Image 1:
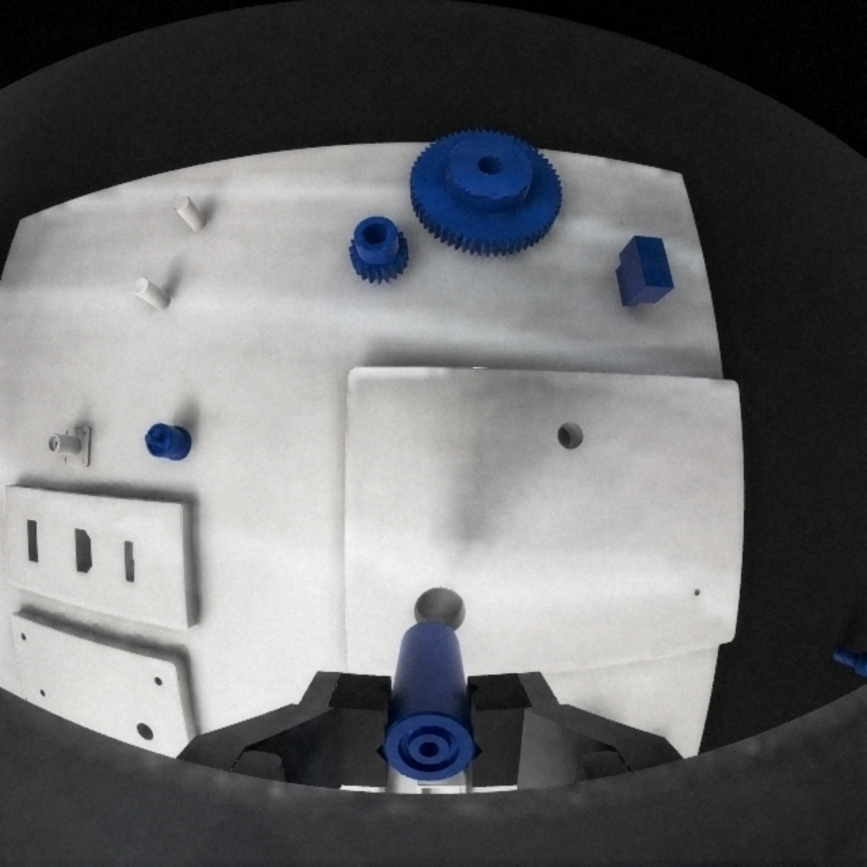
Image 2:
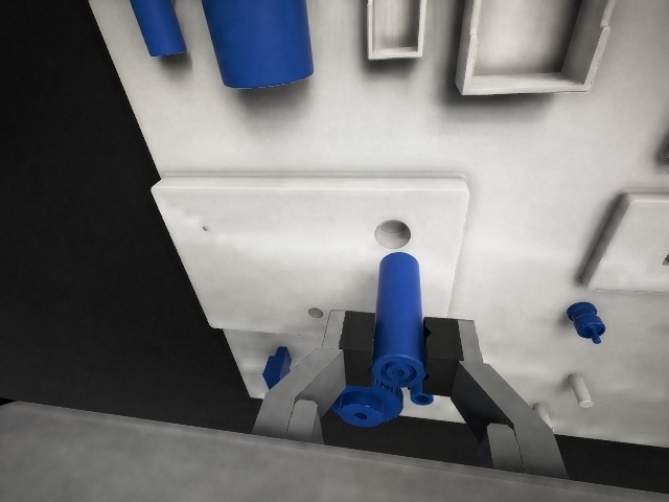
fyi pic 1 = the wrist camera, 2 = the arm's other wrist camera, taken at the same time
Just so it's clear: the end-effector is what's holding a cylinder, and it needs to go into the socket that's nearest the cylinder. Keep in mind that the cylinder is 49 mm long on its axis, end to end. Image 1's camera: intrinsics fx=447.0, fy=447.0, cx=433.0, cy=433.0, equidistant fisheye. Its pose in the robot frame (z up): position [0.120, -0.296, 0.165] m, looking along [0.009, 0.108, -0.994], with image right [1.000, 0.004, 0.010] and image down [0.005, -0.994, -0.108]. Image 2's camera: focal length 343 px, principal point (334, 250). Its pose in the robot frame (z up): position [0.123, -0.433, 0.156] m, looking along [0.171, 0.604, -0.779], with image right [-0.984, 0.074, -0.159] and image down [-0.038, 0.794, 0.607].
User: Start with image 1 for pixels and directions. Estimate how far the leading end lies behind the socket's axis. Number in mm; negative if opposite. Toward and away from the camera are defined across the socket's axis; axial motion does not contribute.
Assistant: 2

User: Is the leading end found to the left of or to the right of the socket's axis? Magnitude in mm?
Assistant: 3 mm left

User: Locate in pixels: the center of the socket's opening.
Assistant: (440, 611)

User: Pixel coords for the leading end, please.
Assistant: (430, 647)

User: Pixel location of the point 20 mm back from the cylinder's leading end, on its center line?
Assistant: (429, 679)

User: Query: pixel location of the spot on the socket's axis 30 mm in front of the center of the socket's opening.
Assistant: (442, 643)

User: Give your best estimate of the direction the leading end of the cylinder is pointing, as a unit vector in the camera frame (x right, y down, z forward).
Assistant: [0.00, 0.09, 1.00]

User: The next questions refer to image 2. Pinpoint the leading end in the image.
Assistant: (399, 267)

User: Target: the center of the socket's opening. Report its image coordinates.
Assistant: (392, 235)

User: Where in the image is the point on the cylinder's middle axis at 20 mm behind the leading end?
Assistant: (398, 302)

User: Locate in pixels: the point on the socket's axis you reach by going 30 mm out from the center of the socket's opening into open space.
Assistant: (390, 277)

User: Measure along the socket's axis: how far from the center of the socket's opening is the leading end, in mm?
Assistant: 26 mm

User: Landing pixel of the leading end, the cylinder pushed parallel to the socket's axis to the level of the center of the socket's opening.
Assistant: (399, 230)

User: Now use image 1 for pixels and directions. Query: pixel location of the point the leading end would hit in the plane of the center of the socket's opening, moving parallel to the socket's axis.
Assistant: (429, 619)
